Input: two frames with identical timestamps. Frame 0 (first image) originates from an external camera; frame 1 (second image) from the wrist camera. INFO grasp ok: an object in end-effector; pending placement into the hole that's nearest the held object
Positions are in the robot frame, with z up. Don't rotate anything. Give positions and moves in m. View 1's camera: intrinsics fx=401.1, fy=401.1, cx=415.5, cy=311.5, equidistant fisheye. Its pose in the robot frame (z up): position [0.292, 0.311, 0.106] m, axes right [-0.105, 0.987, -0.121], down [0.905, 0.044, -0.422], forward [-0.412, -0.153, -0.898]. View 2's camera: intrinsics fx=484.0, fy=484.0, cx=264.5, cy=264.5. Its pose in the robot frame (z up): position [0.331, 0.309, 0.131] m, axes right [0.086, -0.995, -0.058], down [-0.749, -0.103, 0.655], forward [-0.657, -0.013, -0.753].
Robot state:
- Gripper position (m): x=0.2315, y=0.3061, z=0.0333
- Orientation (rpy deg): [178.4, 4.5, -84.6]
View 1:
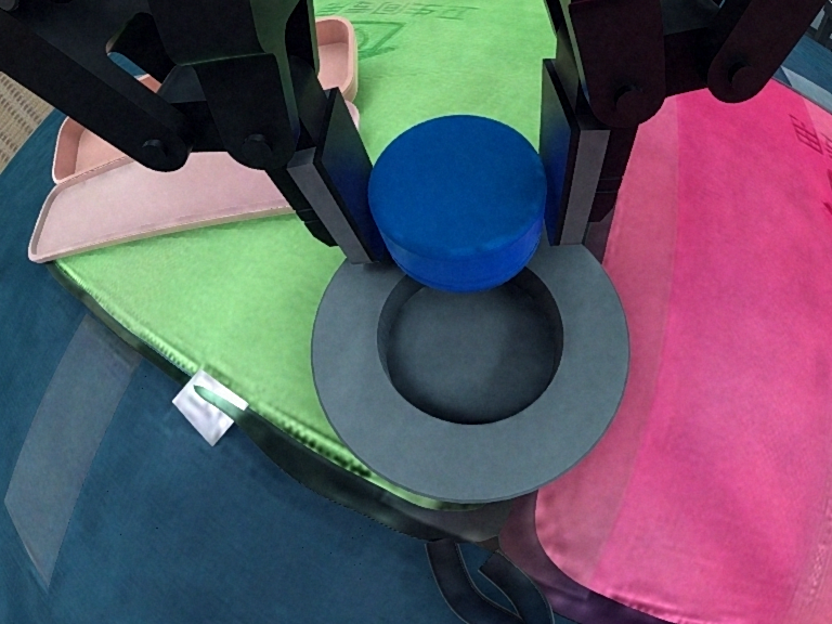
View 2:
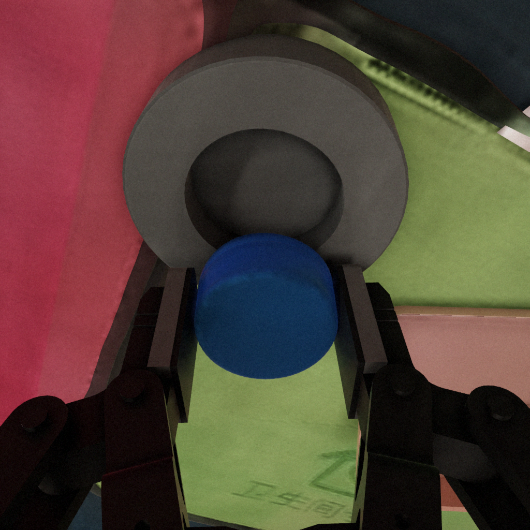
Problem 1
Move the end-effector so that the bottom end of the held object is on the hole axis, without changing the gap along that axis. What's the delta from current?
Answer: x=0.0285, y=0.0032, z=0.0000

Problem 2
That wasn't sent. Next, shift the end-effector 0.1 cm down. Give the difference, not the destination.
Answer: x=0.0000, y=0.0000, z=-0.0010
